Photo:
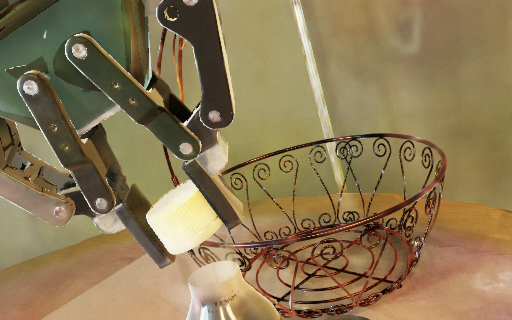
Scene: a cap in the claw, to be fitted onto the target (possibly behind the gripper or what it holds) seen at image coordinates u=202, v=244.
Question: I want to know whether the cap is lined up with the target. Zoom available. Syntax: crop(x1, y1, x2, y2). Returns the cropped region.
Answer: crop(150, 180, 250, 280)
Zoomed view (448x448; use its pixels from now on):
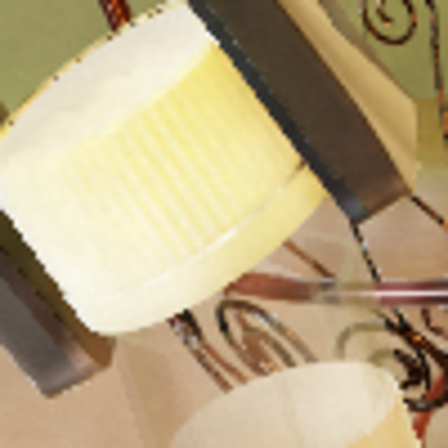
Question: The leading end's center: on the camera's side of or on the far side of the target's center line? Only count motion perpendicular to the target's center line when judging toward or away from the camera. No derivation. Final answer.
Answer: Far side
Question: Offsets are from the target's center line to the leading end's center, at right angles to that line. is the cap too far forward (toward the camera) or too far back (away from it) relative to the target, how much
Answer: too far back, 3.5 mm
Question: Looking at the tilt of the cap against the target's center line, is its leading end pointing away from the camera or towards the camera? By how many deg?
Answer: 0°
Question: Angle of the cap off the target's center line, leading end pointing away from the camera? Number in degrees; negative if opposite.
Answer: 0
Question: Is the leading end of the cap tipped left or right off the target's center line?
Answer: Right
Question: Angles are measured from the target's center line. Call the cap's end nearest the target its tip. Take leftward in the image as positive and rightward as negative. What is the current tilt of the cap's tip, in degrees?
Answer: -16°
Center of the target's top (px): [234, 287]
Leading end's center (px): [213, 227]
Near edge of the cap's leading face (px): [231, 282]
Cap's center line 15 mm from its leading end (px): [134, 116]
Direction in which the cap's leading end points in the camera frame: [0.52, 0.81, 0.28]
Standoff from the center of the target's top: 5.7 mm
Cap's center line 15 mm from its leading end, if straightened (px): [172, 97]
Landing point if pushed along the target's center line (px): [229, 276]
